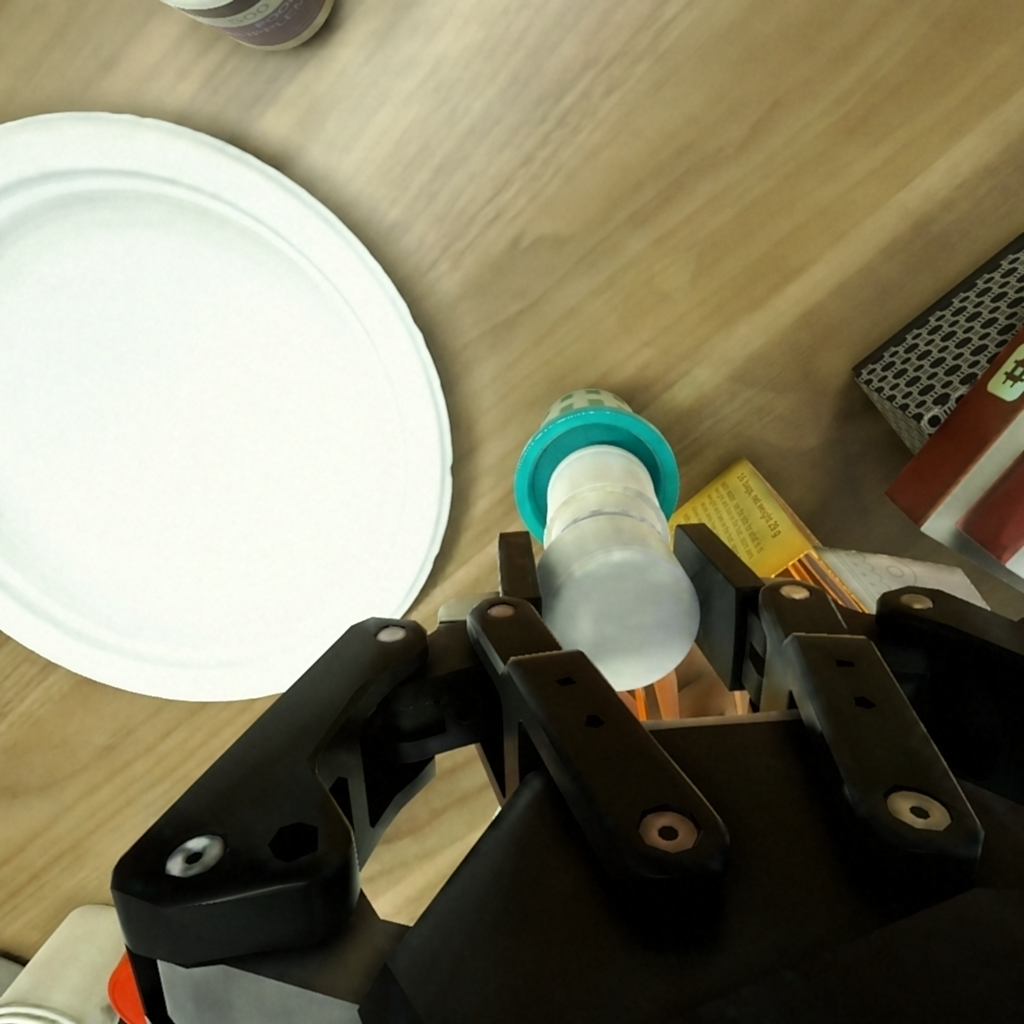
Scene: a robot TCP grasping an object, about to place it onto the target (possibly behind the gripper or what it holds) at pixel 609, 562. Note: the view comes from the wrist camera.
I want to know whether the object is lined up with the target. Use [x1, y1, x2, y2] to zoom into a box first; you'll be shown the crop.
[440, 440, 730, 730]
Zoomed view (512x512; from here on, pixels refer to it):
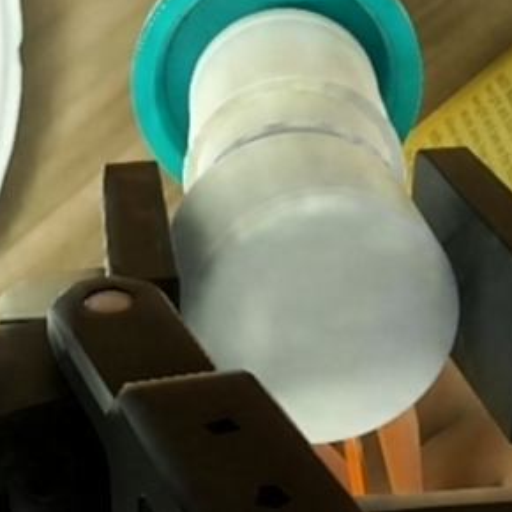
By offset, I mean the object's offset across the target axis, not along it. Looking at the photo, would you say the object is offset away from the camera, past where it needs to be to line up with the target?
No
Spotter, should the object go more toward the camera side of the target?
No
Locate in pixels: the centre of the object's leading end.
(291, 250)
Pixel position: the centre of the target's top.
(299, 216)
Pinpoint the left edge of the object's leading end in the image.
(166, 276)
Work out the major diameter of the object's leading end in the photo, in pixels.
255 px
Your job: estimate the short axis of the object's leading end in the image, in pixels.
225 px
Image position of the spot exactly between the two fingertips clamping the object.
(283, 219)
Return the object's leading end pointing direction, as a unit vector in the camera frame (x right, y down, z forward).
[-0.07, -0.35, 0.93]
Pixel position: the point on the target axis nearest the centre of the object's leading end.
(309, 281)
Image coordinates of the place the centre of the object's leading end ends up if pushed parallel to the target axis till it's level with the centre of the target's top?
(282, 188)
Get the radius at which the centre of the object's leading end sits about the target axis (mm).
5 mm
